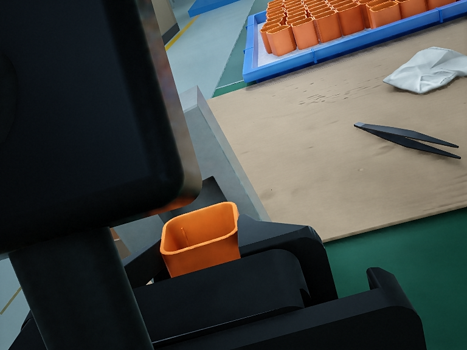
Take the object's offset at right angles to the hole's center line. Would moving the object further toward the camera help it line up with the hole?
No

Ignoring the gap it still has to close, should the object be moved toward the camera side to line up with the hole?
No

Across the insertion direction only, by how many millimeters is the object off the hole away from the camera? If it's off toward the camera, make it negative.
-2.6 mm

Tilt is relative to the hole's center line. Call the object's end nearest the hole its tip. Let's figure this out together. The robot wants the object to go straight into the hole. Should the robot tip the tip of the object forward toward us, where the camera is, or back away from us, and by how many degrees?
Forward toward us, 4 degrees.

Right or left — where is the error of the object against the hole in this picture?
Right

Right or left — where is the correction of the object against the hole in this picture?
Left

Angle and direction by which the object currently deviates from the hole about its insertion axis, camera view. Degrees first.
10° clockwise

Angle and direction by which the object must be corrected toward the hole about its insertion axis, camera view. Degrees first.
10° counterclockwise
